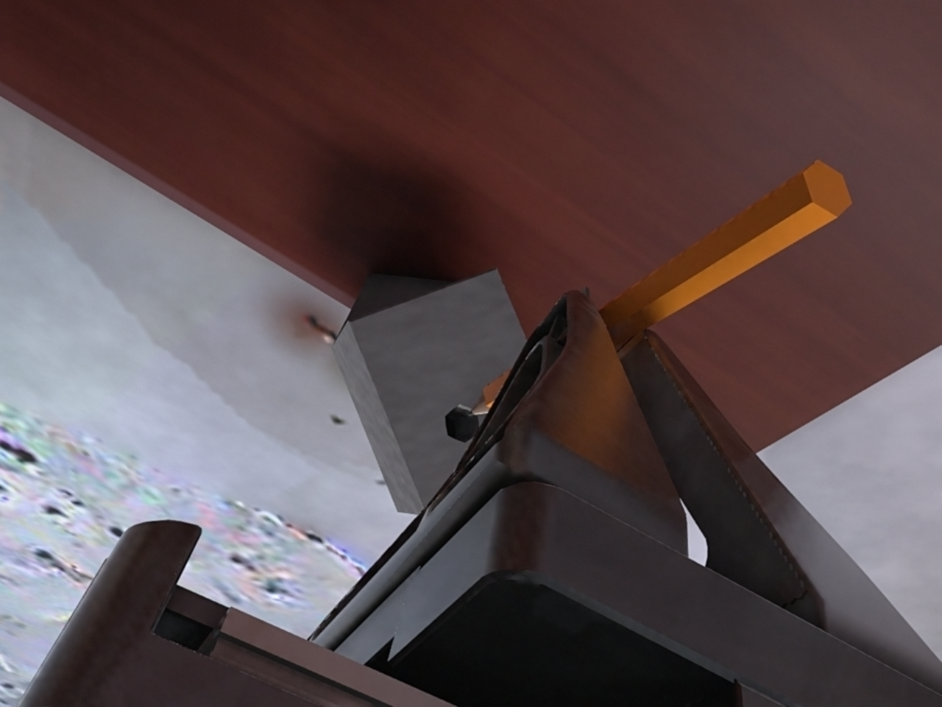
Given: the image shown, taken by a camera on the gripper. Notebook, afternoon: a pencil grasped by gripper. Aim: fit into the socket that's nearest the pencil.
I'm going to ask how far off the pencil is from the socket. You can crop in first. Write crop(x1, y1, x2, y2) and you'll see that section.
crop(410, 380, 510, 480)
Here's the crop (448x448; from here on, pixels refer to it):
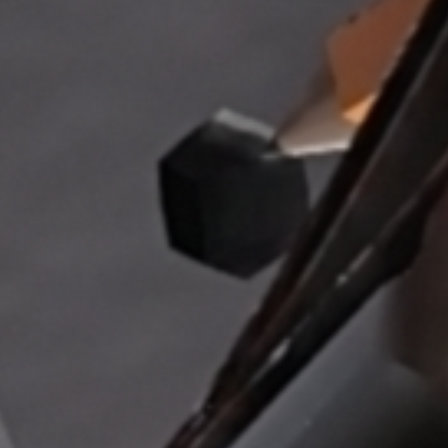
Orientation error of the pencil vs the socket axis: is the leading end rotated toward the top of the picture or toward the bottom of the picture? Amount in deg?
Down, 6°
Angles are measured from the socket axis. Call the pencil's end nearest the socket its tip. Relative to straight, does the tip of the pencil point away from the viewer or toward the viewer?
toward
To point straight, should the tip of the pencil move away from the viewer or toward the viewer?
away
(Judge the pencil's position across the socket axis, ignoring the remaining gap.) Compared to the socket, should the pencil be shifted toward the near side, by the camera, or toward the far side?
Toward the far side, 2.1 mm.
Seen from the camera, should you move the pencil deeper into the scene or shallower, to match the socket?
Deeper
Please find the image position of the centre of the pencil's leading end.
(262, 155)
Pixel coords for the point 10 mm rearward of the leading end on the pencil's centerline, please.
(337, 107)
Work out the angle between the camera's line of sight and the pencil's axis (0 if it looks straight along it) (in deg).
27°
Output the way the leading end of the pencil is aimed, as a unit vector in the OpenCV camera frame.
[-0.39, 0.31, 0.87]
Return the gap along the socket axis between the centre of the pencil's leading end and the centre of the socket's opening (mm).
15.1 mm
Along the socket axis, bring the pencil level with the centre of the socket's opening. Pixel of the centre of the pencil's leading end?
(193, 178)
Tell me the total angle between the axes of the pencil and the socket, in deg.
12°
